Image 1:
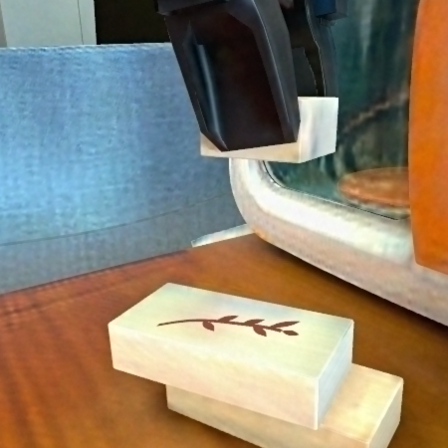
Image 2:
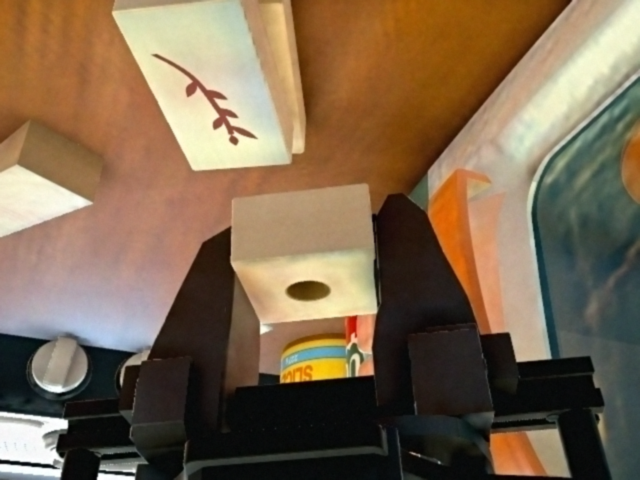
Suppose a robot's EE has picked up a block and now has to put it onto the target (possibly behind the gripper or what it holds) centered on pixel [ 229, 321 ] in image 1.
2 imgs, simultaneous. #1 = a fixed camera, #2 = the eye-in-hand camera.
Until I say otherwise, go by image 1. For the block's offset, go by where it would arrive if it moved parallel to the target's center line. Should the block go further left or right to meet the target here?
left
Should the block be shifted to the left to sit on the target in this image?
Yes
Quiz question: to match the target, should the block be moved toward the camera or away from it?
Toward it
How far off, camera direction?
24.3 mm too far from the camera.
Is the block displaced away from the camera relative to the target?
Yes
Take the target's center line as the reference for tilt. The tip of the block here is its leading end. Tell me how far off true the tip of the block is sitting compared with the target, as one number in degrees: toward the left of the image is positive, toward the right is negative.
2°
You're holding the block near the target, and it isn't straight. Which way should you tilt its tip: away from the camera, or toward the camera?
away
